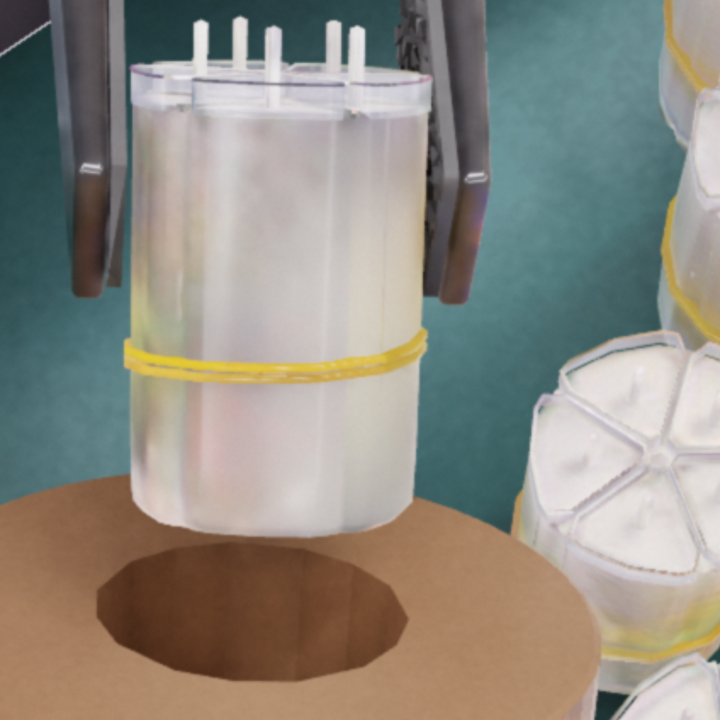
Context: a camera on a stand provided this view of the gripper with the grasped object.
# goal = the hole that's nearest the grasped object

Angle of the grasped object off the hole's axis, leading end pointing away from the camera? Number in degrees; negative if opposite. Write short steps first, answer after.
If it were straight, the grasped object would be seen about 66° from end-on
It's seen about 78° from end-on
Its back end leans 78 - 66 = 12° farther from the camera, so its leading end points closer to the camera
=> -12

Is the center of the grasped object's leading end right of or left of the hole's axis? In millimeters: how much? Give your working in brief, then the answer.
Leading end at (270, 509), hole at (251, 609)
Gap along the axis ≈ 15.4 mm
Pushed straight in, it lands at (264, 610)
Its miss has a component of 12.6 px right
Scale that way ≈ 7.24 px/mm
Offset = 12.6 / 7.24 = 1.7 mm
=> 1.7 mm right

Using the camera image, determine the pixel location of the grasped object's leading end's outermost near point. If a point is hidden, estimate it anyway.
(267, 540)

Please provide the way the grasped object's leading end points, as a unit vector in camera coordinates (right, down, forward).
[-0.03, 0.97, 0.23]
